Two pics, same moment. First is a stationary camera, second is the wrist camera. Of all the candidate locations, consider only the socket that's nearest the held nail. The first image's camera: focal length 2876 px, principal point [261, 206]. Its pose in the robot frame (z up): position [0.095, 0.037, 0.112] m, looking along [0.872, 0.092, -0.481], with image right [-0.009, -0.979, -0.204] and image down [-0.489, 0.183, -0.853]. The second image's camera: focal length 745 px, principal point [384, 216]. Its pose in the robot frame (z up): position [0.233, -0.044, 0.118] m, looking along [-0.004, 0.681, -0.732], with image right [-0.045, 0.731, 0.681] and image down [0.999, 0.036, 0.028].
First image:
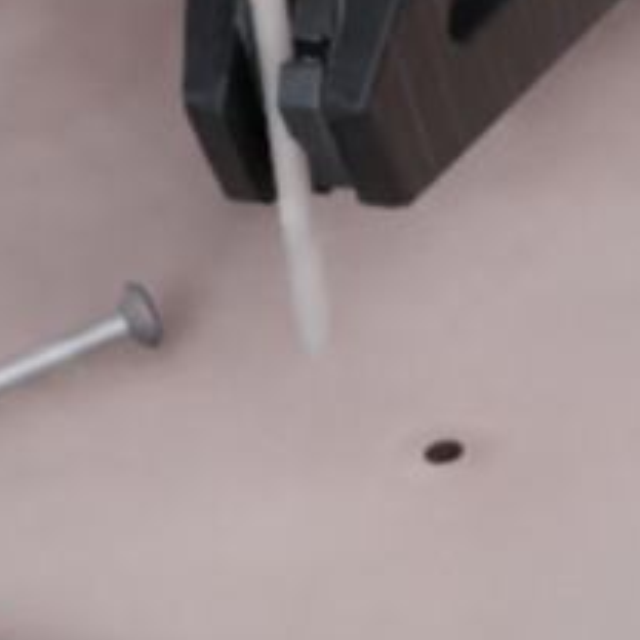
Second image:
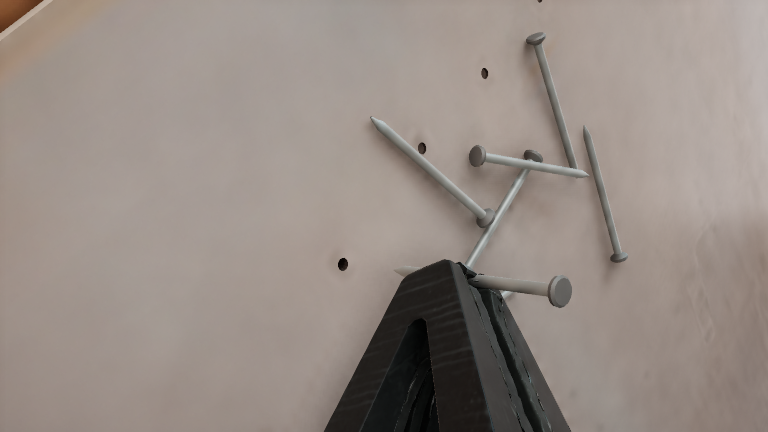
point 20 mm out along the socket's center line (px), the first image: [383, 172]
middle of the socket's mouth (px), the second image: [343, 264]
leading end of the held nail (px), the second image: [394, 270]
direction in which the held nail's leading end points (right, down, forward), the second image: [-0.62, -0.02, 0.79]
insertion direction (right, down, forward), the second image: [-0.68, -0.03, 0.73]
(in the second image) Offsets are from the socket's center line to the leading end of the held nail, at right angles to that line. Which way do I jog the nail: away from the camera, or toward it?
toward
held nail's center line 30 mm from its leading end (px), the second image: [518, 286]
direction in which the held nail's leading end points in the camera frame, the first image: [0.12, 0.86, 0.49]
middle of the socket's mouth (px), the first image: [443, 452]
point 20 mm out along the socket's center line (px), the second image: [420, 273]
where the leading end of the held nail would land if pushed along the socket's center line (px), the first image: [341, 465]
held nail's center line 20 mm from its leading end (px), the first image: [279, 77]
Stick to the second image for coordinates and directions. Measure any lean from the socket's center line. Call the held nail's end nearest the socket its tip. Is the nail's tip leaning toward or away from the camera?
It's leaning away from the camera.
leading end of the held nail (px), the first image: [318, 371]
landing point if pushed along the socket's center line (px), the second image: [368, 267]
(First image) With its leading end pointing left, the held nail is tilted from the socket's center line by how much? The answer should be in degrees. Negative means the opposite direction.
5
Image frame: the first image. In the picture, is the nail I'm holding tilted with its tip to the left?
Yes
